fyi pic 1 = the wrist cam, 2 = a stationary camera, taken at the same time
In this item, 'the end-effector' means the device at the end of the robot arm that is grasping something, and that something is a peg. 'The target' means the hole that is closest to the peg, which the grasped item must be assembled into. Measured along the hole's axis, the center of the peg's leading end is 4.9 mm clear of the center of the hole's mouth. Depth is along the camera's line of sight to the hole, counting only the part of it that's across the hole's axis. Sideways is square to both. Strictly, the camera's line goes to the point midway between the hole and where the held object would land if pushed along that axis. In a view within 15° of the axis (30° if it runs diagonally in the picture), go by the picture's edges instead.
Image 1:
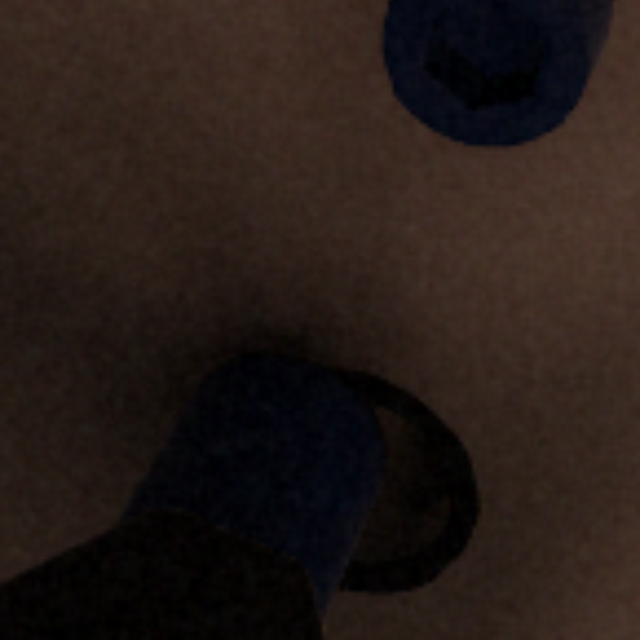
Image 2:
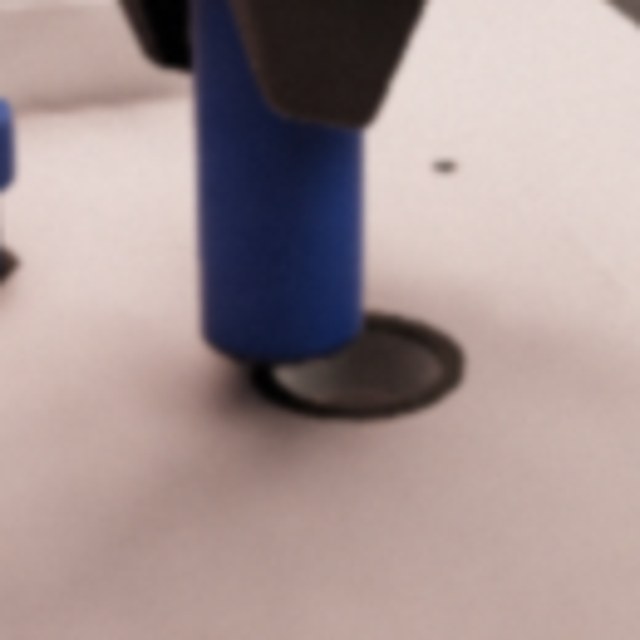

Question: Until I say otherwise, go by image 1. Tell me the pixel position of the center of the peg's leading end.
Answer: [288, 438]
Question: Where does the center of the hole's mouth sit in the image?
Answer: [347, 484]
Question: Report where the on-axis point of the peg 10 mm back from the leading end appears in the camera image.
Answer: [249, 511]
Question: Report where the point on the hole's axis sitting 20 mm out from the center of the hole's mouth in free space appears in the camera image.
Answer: [272, 637]
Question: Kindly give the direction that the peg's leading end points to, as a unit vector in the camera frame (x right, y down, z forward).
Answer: [0.27, -0.51, 0.82]
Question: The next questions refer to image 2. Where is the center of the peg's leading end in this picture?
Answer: [281, 329]
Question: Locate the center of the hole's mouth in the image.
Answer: [357, 362]
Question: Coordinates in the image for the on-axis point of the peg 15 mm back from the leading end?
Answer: [279, 190]
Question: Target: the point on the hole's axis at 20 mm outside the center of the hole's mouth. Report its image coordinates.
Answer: [358, 180]
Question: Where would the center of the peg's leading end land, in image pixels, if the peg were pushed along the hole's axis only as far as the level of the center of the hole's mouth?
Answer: [282, 373]
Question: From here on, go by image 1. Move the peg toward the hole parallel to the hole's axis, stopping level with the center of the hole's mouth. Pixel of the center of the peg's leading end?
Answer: [306, 405]
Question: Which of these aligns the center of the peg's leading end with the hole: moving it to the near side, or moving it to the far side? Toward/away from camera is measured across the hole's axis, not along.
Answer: far side
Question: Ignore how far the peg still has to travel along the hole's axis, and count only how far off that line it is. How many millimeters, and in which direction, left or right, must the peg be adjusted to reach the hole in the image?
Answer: 6 mm, right
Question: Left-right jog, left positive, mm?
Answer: -6 mm
